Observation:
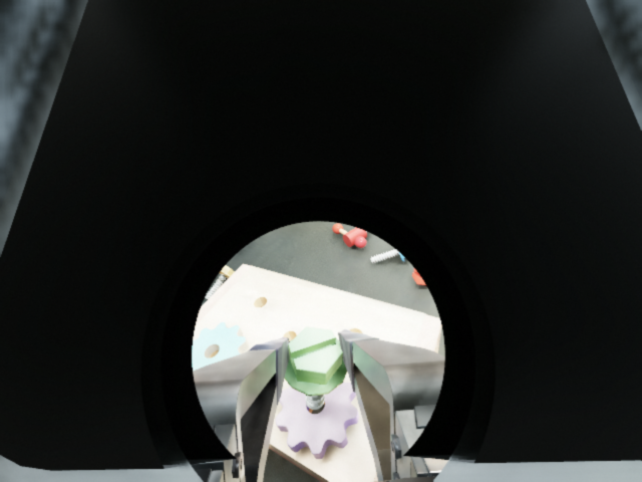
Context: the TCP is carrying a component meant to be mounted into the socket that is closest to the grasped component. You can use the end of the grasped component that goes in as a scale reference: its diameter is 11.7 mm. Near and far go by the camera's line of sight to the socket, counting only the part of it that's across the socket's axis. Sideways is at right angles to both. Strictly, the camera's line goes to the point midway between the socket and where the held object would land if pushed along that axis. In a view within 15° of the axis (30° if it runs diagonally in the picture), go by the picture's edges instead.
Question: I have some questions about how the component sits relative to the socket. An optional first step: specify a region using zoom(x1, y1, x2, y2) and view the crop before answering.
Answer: zoom(260, 330, 370, 440)
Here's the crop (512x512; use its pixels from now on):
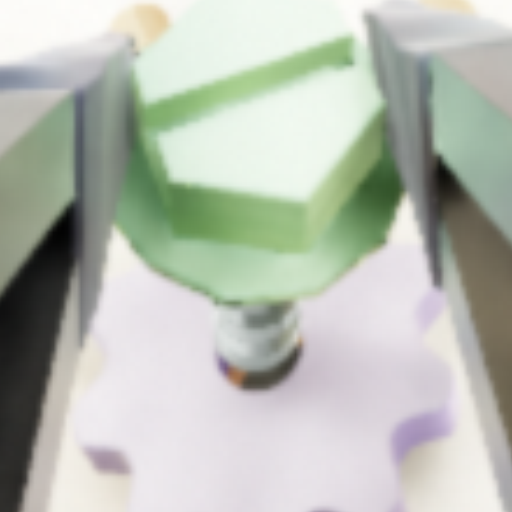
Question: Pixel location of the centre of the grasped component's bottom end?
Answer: (252, 330)
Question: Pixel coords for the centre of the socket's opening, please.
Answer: (258, 342)
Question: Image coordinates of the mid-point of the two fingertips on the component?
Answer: (247, 35)
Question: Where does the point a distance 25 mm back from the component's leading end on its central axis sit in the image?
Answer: (252, 236)
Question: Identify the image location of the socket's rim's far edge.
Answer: (240, 302)
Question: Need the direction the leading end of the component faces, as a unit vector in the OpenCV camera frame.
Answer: [-0.01, 0.79, 0.61]
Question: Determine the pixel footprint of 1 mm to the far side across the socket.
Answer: 7.5
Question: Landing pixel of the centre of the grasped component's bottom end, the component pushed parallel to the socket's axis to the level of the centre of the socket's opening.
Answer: (258, 342)
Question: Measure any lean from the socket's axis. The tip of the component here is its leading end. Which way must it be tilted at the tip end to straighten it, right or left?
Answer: right
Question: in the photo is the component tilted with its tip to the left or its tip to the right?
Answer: left
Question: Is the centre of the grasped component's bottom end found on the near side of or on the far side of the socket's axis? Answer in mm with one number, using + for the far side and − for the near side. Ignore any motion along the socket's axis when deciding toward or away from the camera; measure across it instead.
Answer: 0.0
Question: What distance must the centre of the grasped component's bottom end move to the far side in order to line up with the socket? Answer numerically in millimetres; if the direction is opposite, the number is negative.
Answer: 0.0
